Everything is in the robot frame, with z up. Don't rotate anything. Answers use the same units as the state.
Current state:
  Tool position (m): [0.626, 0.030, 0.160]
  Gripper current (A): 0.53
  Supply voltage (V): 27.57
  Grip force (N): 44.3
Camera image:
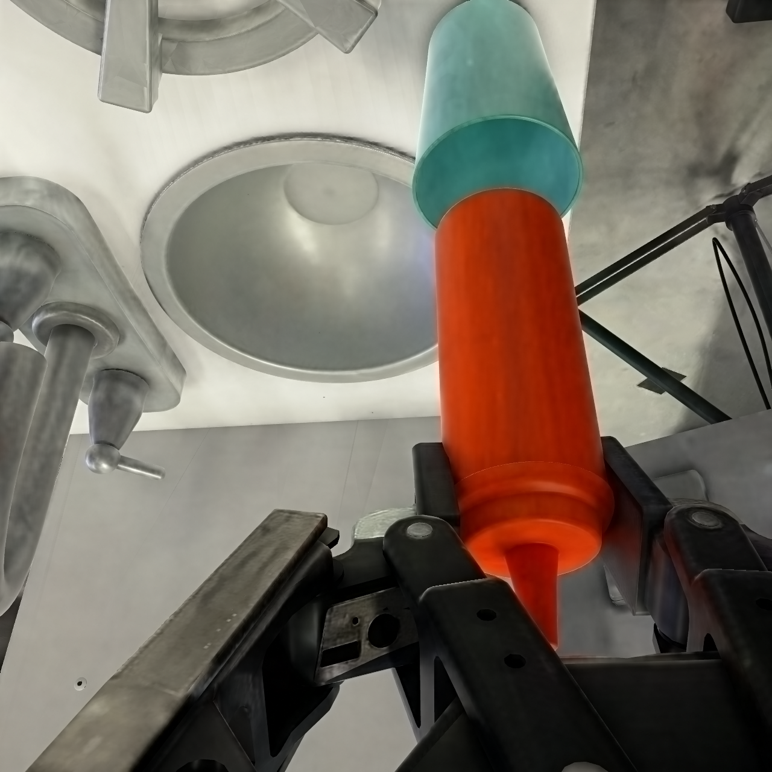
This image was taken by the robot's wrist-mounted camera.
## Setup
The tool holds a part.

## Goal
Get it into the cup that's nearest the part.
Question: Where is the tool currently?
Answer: [0.626, 0.030, 0.160]

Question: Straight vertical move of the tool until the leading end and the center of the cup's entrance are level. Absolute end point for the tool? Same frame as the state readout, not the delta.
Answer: [0.626, 0.030, 0.140]

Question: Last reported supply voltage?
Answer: 27.57 V
